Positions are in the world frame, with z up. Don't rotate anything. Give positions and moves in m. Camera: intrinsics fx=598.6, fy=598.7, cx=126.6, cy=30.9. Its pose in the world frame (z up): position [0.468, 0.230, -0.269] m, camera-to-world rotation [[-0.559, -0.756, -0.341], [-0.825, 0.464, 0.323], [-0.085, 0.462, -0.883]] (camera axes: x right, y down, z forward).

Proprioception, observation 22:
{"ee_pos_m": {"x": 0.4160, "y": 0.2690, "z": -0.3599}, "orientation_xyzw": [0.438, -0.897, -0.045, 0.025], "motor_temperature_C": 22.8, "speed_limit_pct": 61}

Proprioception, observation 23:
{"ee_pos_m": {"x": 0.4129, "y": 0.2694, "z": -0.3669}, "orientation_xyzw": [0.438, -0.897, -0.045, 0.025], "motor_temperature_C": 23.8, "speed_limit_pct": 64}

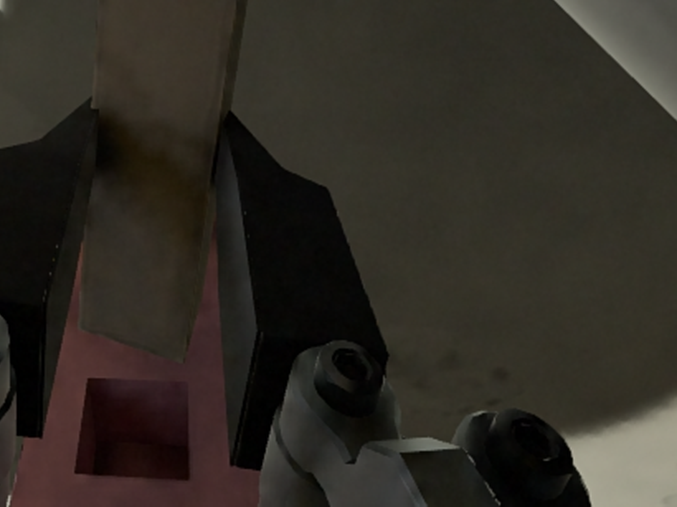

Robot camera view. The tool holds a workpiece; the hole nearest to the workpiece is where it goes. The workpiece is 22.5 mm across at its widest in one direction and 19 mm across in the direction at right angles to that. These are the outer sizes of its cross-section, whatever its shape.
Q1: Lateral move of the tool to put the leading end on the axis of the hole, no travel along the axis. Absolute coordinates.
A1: {"x": 0.4146, "y": 0.2722, "z": -0.3633}
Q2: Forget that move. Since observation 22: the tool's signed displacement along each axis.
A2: {"x": -0.0031, "y": 0.0004, "z": -0.0070}
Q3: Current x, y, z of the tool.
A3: {"x": 0.4129, "y": 0.2694, "z": -0.3669}
